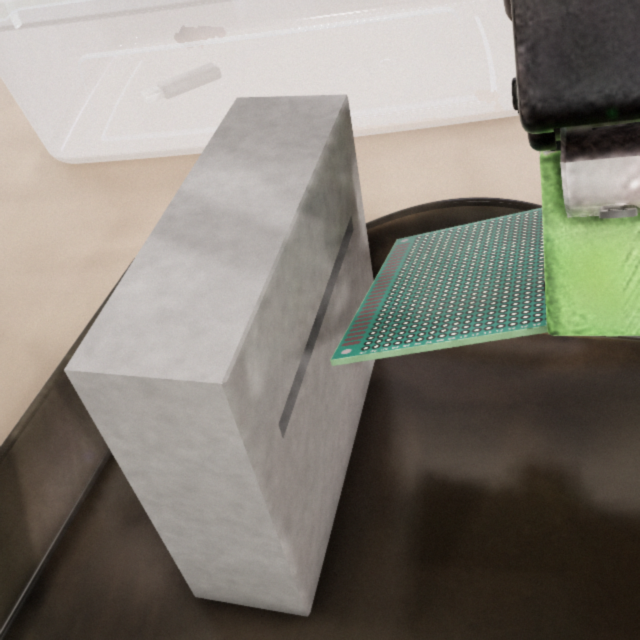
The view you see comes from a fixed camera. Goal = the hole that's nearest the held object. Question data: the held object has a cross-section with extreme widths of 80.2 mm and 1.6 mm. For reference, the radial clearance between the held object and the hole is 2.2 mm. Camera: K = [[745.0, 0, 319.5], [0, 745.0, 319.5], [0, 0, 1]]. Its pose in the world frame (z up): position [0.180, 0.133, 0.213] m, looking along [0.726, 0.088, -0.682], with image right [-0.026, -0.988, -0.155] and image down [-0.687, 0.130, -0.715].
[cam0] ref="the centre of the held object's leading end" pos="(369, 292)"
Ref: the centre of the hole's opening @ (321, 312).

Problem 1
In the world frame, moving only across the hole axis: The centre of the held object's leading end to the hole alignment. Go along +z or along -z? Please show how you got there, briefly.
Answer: Move toward the bottom of the picture ≈ 6.4 mm, along [-0.67, 0.18, -0.72]
Move to the far side ≈ 3.4 mm, along [0.70, -0.19, -0.69]
z: 6.4 × -0.72 + 3.4 × -0.69 = -7.0 mm
So: -z

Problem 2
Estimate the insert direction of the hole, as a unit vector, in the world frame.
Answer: [0.27, 0.96, 0.00]

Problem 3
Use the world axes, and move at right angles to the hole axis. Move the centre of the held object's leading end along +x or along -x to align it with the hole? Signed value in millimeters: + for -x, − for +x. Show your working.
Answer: Move toward the bottom of the picture ≈ 6.4 mm, along [-0.67, 0.18, -0.72]
Move to the far side ≈ 3.4 mm, along [0.70, -0.19, -0.69]
x: 6.4 × -0.67 + 3.4 × 0.7 = -1.9 mm
So: 1.9

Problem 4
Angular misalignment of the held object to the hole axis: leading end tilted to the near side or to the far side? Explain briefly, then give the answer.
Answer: If it were straight, the held object would be seen about 78° from end-on
It's seen about 72° from end-on
Its rear end leans 78 - 72 = 6° to the near side, so its leading end points to the far side
So: Far side

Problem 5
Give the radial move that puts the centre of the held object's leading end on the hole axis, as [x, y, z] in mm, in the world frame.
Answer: [-1.9, 0.5, -7.0]

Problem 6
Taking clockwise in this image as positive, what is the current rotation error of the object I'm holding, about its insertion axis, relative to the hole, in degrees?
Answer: +18°

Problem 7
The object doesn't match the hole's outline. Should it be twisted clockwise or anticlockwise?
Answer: anticlockwise

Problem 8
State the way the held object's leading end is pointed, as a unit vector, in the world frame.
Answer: [0.19, 0.95, -0.24]

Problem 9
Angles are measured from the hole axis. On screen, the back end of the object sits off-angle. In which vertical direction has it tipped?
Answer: Up

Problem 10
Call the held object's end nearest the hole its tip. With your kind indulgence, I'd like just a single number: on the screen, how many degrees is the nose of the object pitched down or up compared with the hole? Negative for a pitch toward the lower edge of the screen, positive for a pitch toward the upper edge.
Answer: -13°

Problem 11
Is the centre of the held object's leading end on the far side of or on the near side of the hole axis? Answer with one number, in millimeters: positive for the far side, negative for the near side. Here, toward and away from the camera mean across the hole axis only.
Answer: -3.4

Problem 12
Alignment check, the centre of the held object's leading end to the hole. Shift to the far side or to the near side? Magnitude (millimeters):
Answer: Far side, 3.4 mm
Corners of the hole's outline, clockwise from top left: (351, 214), (353, 229), (282, 439), (278, 424)
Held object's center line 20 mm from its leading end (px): (440, 278)
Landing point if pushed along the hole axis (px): (319, 289)
